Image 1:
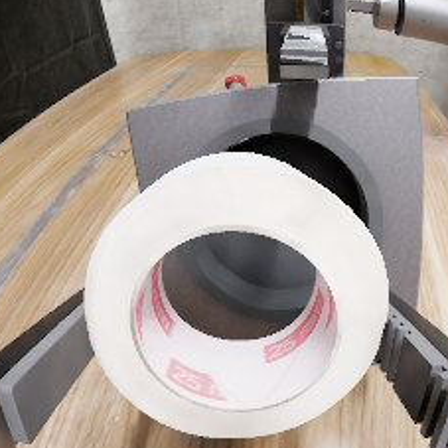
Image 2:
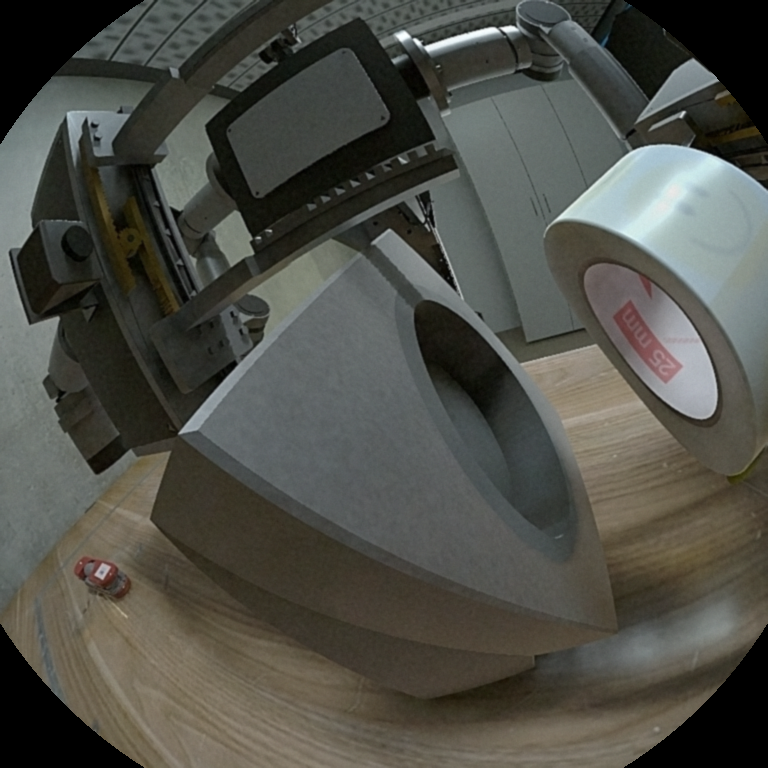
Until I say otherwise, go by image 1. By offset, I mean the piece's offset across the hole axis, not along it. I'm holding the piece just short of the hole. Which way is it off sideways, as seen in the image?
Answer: Left.
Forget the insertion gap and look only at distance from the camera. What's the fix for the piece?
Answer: Move it toward the camera.
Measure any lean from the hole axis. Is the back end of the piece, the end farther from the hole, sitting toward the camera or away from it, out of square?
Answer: Toward the camera
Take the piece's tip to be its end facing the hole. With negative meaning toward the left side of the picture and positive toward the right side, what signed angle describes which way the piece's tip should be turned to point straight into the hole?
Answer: +9°
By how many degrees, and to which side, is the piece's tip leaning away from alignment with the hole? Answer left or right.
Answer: 9 degrees, left
